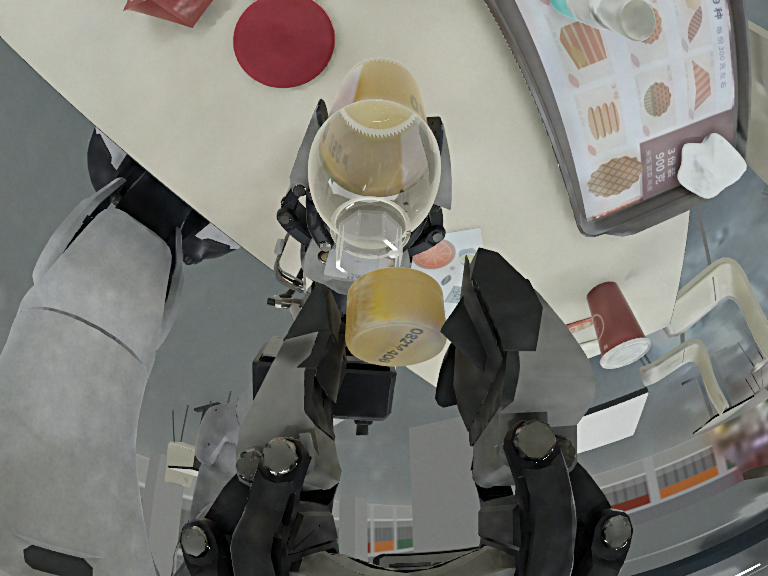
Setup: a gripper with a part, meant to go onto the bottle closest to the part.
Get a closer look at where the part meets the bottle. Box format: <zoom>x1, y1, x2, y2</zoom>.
<zoom>270, 150, 480, 360</zoom>
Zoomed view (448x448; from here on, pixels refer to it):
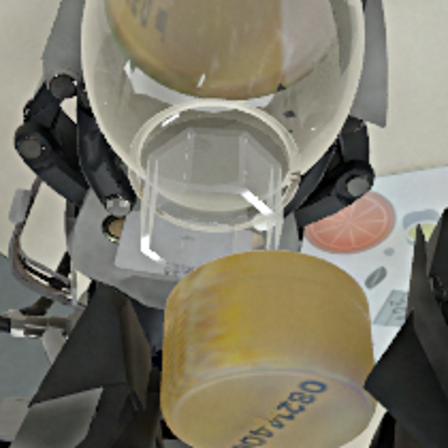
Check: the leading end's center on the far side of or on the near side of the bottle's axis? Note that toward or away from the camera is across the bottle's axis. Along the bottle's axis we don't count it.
Near side
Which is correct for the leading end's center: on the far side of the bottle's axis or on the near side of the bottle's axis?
Near side
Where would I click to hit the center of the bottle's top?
(209, 237)
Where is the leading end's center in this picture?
(267, 314)
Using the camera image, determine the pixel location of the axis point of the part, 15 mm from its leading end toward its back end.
(268, 406)
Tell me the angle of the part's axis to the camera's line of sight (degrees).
54°
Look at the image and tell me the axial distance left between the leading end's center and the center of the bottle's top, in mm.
16.9 mm
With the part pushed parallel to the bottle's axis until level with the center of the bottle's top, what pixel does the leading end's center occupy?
(265, 229)
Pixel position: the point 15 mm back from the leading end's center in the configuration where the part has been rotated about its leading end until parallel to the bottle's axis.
(269, 405)
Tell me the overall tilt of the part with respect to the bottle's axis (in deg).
1°
